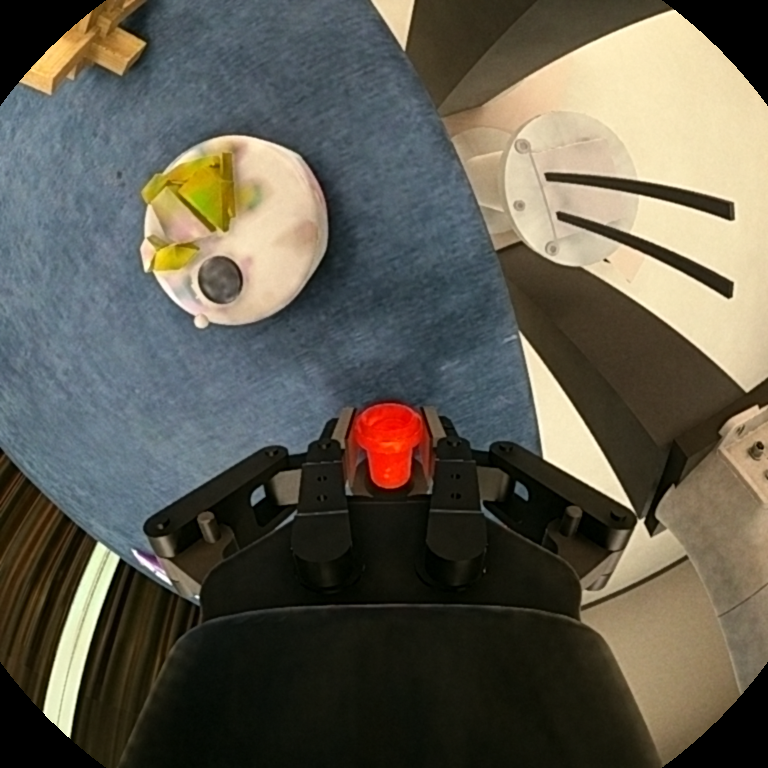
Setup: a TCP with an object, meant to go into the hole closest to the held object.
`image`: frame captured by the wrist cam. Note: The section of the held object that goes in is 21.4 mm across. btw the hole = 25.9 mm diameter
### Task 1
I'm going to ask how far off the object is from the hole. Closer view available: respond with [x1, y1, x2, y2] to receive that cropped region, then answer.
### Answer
[310, 400, 440, 530]
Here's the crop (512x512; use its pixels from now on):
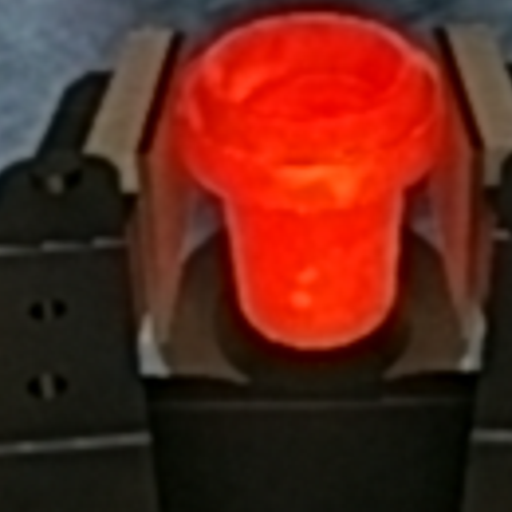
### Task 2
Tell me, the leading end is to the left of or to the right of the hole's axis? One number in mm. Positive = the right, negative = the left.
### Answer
0.6
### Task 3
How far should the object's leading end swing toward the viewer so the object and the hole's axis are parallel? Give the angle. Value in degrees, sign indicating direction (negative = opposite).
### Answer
-11
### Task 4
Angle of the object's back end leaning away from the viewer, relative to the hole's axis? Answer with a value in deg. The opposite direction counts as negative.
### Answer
11
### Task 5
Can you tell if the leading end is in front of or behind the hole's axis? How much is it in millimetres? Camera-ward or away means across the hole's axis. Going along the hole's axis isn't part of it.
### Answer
Behind, 0.4 mm
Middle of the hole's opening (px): [313, 316]
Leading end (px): [317, 304]
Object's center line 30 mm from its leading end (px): [310, 105]
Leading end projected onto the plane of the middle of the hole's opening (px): [317, 314]
